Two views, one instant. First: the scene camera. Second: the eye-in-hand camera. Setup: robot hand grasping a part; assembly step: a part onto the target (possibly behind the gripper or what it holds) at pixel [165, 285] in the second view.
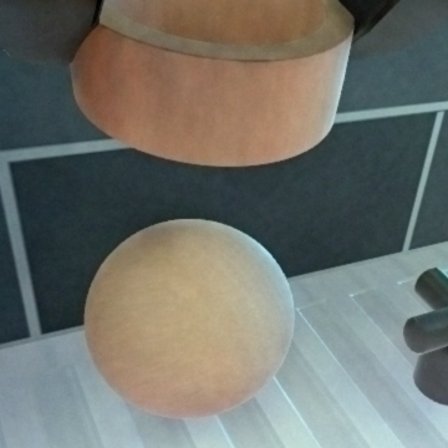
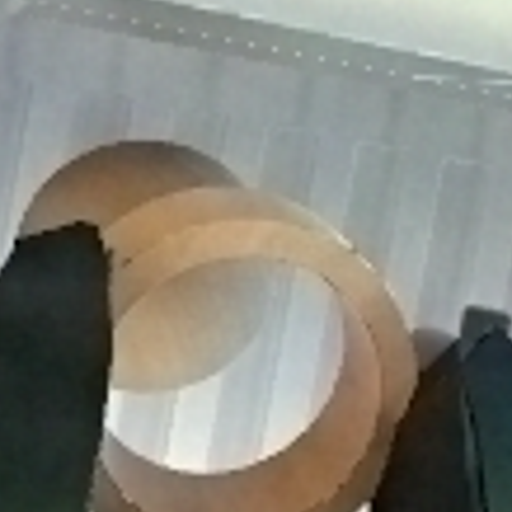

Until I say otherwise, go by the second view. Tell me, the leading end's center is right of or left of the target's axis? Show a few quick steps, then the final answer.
Leading end at (216, 349), target at (165, 285)
Gap along the axis ≈ 28.1 mm
Pushed straight on, it lands at (177, 302)
Its miss has a component of 12.0 px right
Scale that way ≈ 6.85 px/mm
Offset = 12.0 / 6.85 = 1.8 mm
Final answer: Right
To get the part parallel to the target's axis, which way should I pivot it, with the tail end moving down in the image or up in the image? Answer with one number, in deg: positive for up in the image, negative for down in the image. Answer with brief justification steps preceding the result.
Leading end at (216, 349)
10 mm back along its center line: (230, 380)
If it were straight, that would be at (233, 370)
The difference has a component of 10.3 px down in the image
At about 8.65 px/mm, that's 10.3 / 8.65 = 1.2 mm
Its tail end leans asin(1.2 / 10) = 7° that way, so its leading end points up in the image
Final answer: 7
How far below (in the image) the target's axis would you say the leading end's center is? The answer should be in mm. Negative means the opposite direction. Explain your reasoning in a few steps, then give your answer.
Leading end at (216, 349), target at (165, 285)
Gap along the axis ≈ 28.1 mm
Pushed straight on, it lands at (177, 302)
Its miss has a component of 17.5 px down in the image
Scale that way ≈ 6.83 px/mm
Offset = 17.5 / 6.83 = 2.6 mm
Final answer: 2.6
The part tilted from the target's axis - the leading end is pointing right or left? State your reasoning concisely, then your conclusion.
Leading end at (216, 349)
10 mm back along its center line: (230, 380)
If it were straight, that would be at (233, 370)
The difference has a component of 3.1 px left
At about 8.61 px/mm, that's 3.1 / 8.61 = 0.4 mm
Its tail end leans asin(0.4 / 10) = 2° that way, so its leading end points right
Final answer: Right
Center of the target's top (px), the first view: (190, 235)
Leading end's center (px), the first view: (209, 92)
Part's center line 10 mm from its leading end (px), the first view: (213, 31)
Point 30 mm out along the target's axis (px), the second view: (204, 332)
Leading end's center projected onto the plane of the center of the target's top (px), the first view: (206, 239)
